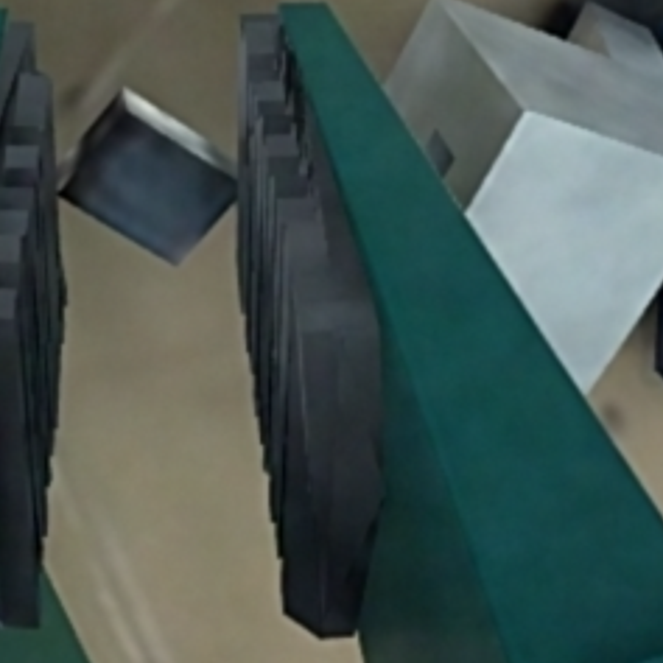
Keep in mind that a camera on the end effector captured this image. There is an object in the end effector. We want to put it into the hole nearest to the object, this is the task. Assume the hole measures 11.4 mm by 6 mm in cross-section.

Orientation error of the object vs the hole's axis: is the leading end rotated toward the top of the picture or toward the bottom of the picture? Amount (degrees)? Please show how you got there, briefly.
Leading end at (208, 214)
10 mm back along its center line: (117, 158)
If it were straight, that would be at (104, 180)
The difference has a component of 25.5 px toward the top of the picture
At about 11.49 px/mm, that's 25.5 / 11.49 = 2.2 mm
Its rear end leans asin(2.2 / 10) = 13° that way, so its leading end points toward the bottom of the picture
Final answer: 13° down

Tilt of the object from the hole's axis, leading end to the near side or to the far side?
Far side

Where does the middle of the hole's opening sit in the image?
(416, 192)

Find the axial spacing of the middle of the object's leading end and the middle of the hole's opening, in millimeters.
18.9

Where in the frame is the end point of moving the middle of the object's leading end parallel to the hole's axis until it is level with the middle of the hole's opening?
(390, 269)

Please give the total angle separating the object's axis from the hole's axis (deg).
14
